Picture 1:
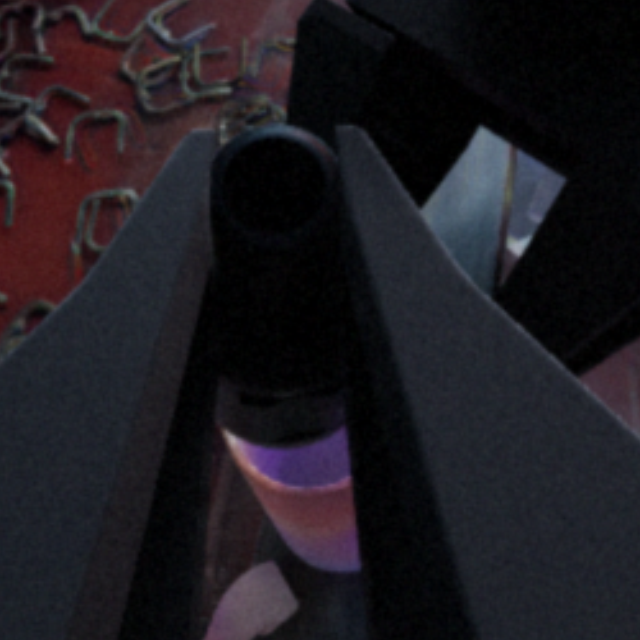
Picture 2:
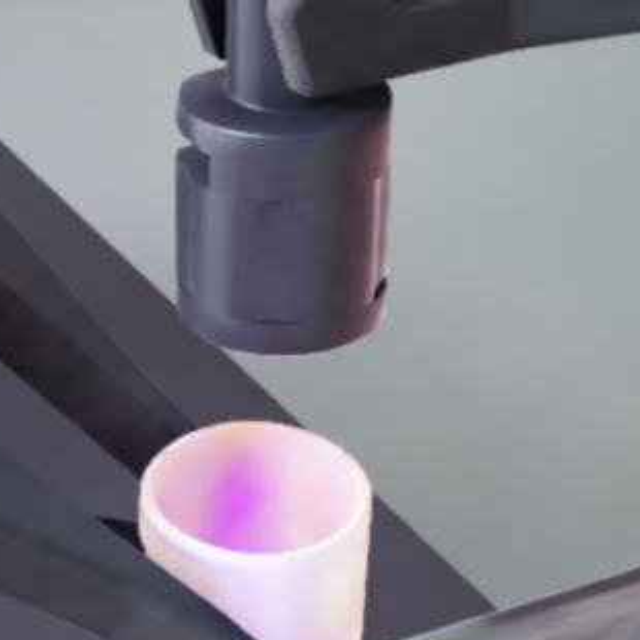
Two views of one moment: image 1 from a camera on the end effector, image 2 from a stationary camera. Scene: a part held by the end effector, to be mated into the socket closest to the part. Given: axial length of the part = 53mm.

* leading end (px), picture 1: [283, 346]
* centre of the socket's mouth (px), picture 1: [309, 395]
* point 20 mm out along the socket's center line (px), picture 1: [294, 351]
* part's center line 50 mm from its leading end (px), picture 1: [274, 196]
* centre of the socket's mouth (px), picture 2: [256, 488]
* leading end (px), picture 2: [281, 311]
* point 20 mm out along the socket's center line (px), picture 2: [262, 367]
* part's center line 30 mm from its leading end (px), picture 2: [283, 99]
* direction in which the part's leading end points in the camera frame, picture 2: [0.00, 0.85, 0.53]
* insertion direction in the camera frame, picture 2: [-0.03, 0.77, 0.64]
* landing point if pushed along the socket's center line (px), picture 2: [271, 483]
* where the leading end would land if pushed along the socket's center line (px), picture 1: [306, 410]

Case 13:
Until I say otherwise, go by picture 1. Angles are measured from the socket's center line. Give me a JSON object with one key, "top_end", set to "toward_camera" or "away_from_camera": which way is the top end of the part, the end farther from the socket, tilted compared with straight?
{"top_end": "toward_camera"}

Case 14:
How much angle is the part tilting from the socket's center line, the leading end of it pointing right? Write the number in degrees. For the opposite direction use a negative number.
-5

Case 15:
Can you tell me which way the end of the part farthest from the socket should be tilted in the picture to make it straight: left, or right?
Left

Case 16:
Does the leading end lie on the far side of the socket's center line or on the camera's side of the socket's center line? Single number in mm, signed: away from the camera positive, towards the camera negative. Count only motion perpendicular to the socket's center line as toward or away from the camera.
-2.0

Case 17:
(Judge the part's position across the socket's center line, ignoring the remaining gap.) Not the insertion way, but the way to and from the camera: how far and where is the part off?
2.0 mm too close to the camera
